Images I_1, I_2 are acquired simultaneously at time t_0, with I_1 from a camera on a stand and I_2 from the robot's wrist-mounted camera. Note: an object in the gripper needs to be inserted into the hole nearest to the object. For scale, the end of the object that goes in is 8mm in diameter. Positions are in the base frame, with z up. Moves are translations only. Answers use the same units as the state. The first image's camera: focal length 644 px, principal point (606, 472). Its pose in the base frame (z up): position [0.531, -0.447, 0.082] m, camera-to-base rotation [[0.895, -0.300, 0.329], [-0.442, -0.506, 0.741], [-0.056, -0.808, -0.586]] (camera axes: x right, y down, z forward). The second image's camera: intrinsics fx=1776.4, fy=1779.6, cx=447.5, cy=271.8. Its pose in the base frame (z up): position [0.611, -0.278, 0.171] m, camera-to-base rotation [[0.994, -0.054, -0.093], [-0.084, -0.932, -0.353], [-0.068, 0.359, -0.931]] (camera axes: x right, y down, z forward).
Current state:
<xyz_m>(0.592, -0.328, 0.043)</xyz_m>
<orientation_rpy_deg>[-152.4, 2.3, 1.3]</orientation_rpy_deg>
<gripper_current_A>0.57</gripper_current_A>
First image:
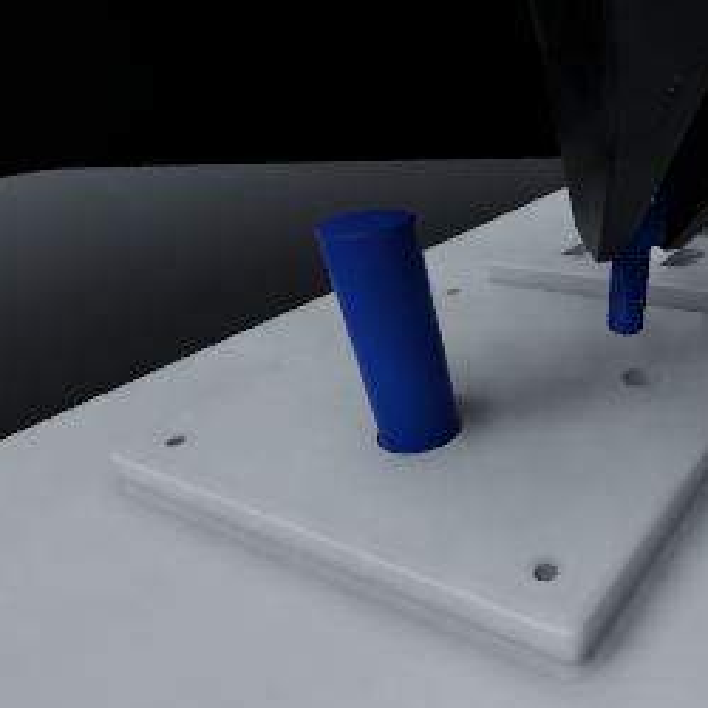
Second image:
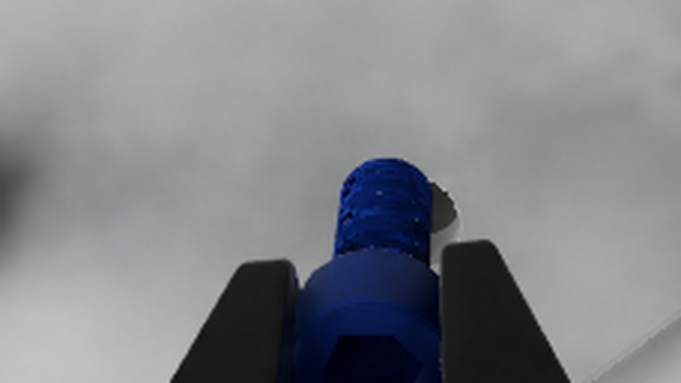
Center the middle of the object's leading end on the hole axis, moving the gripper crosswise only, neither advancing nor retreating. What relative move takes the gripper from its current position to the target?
(0.001, -0.006, 0.000)
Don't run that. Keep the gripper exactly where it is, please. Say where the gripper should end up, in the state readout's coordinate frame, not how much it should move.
(0.592, -0.328, 0.043)
